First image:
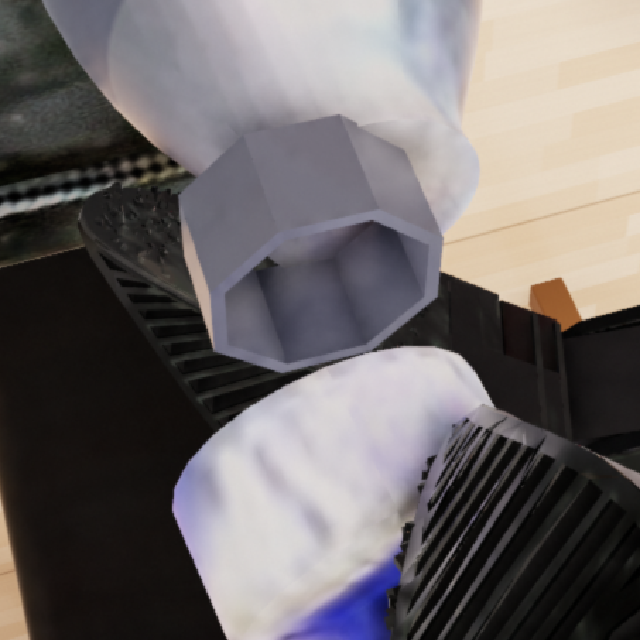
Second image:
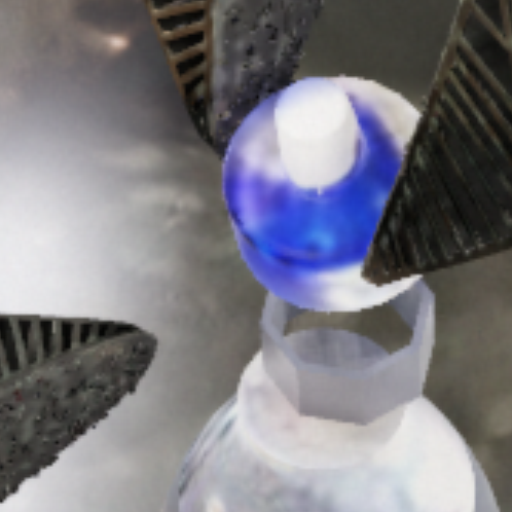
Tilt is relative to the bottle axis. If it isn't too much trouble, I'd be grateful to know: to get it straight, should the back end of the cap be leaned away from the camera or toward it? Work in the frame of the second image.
Away

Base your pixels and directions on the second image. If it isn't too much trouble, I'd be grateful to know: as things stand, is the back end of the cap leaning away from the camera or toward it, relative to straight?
Toward

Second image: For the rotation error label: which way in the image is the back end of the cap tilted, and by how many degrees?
Left, 7°

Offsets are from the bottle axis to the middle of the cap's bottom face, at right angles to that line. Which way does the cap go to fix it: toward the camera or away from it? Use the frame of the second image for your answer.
Toward the camera, 5.0 mm.
